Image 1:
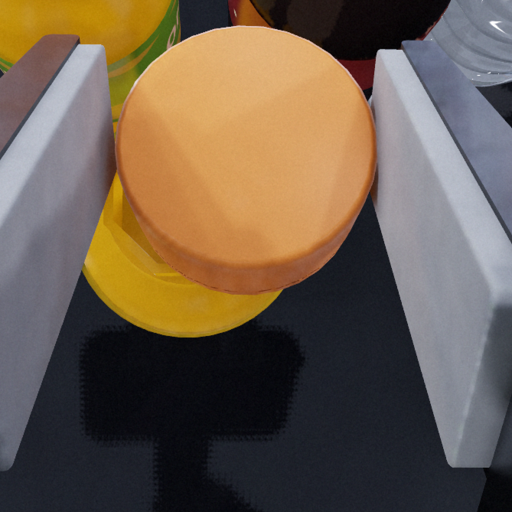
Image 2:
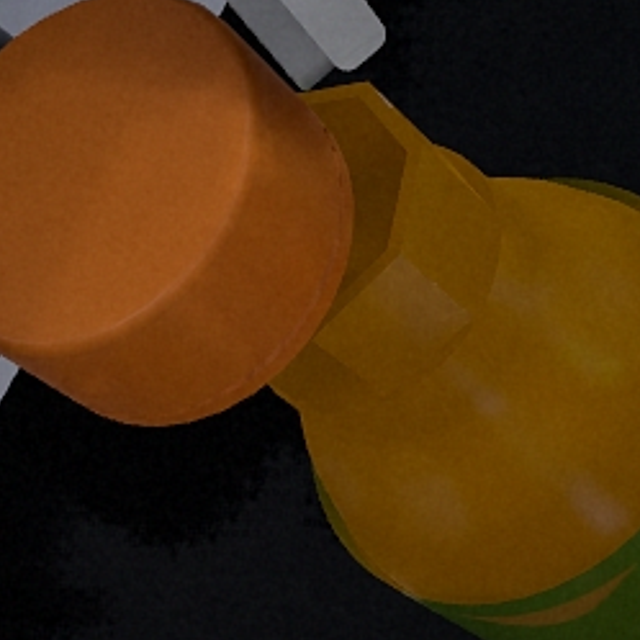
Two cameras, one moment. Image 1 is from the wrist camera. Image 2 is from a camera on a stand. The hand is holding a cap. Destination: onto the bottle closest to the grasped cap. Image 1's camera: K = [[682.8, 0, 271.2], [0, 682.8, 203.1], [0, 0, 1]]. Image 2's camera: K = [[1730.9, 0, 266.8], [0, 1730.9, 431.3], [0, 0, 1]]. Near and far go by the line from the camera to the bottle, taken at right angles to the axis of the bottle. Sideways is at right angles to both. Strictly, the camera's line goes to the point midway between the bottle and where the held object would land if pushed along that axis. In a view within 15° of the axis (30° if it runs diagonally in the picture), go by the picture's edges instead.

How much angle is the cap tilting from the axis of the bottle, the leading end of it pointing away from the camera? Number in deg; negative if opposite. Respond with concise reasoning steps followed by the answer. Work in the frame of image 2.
Leading end at (187,251)
10 mm back along its center line: (127,203)
If it were straight, that would be at (113,198)
The difference has a component of 12.7 px towards the camera
At about 7.67 px/mm, that's 12.7 / 7.67 = 1.7 mm
Its rear end leans asin(1.7 / 10) = 10° that way, so its leading end points away from the camera
So: 10

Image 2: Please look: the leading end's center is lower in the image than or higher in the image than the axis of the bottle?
Lower

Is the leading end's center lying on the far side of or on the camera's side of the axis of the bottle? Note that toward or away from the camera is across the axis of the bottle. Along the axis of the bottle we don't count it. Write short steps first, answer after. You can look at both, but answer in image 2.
Leading end at (187,251), bottle at (291,213)
Gap along the axis ≈ 5.5 mm
Pushed straight on, it lands at (224,278)
Its miss has a component of 14.3 px away from the camera
Scale that way ≈ 7.73 px/mm
Offset = 14.3 / 7.73 = 1.8 mm
So: Far side
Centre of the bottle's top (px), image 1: (188,189)
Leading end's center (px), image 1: (246,184)
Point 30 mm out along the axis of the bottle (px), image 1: (185,145)
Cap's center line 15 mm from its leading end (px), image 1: (247,146)
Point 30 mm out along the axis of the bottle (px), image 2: (68,32)
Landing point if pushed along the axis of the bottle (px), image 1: (244,190)

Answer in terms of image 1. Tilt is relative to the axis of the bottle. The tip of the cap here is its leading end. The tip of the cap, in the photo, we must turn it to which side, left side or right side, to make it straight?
left

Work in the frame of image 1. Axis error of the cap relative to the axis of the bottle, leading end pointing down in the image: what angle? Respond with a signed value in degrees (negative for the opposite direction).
9
